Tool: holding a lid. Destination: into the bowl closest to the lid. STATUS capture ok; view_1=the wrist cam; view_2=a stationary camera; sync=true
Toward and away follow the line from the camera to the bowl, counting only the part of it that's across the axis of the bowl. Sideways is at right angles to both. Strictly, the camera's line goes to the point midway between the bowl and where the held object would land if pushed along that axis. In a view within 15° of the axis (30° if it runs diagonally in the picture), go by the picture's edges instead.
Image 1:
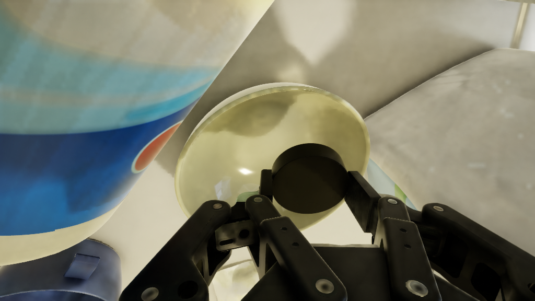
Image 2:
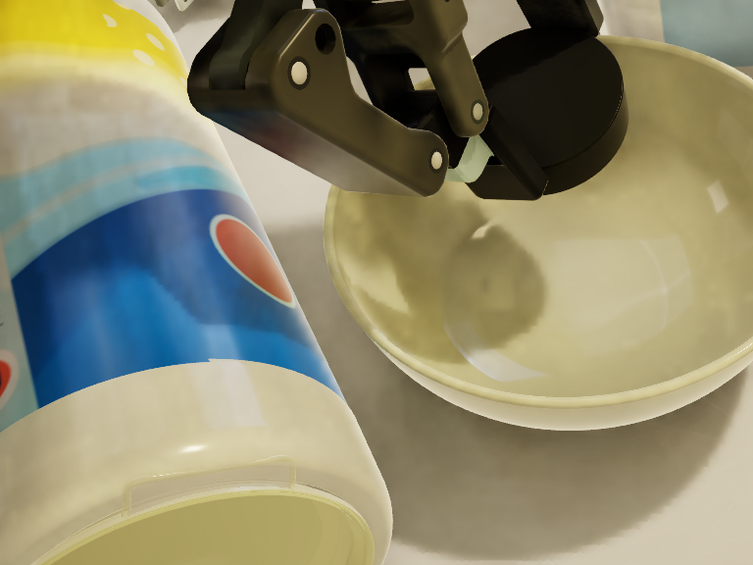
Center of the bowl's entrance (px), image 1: [278, 181]
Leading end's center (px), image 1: [307, 173]
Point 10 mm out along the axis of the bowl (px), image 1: [282, 191]
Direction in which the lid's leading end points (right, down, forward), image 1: [0.00, -0.57, 0.82]
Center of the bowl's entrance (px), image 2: [563, 194]
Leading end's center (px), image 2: [543, 123]
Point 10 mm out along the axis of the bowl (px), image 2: [562, 169]
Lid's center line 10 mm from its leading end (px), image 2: [537, 104]
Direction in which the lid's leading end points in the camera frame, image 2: [0.32, 0.43, 0.84]
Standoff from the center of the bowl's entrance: 9 mm
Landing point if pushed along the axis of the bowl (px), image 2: [545, 145]
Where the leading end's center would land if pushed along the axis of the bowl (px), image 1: [302, 165]
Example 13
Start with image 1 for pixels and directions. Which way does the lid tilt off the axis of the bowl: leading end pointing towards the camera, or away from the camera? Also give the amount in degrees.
Away, 7 degrees
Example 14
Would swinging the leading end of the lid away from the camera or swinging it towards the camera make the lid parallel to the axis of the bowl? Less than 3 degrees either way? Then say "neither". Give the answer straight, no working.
Towards
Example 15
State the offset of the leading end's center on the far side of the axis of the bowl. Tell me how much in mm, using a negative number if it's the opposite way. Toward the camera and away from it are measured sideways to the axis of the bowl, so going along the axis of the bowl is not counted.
-5
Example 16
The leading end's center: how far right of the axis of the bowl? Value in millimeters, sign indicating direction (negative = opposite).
+20
